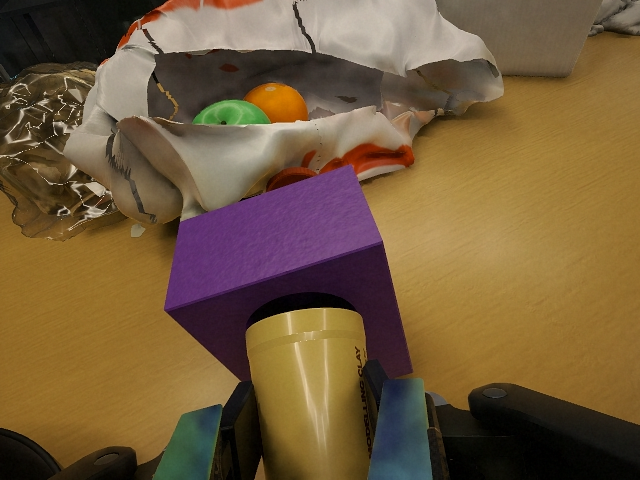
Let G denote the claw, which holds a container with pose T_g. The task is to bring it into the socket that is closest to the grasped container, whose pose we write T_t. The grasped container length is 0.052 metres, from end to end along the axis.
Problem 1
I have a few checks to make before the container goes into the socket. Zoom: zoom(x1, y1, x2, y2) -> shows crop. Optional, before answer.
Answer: zoom(130, 140, 470, 480)
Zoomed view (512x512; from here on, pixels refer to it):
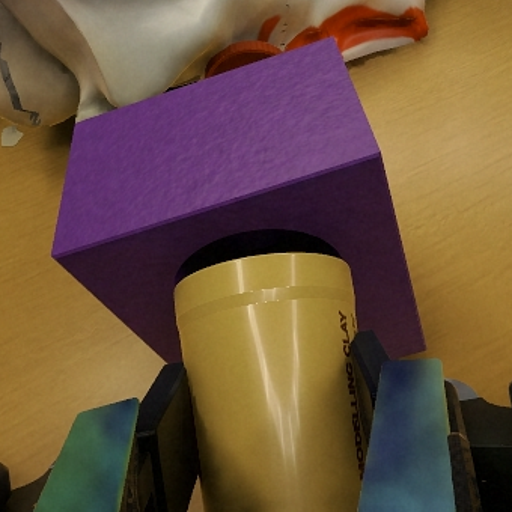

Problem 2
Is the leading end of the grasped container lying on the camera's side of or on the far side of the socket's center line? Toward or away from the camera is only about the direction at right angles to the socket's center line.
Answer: camera's side

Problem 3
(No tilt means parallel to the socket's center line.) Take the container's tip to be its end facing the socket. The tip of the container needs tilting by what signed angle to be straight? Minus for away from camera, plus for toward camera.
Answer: -17°

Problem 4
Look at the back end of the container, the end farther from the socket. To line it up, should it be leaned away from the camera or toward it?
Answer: Toward it

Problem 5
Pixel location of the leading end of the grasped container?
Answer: [263, 283]

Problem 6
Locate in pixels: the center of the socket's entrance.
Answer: [261, 284]

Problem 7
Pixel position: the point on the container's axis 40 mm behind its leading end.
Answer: [286, 458]

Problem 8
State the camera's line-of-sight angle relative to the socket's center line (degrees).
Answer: 57°

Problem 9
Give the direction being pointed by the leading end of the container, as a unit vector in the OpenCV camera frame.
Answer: [-0.15, -0.86, 0.48]

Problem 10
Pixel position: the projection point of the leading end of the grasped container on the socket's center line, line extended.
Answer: [264, 306]

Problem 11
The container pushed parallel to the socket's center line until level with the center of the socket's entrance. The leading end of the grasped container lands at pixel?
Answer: [260, 261]
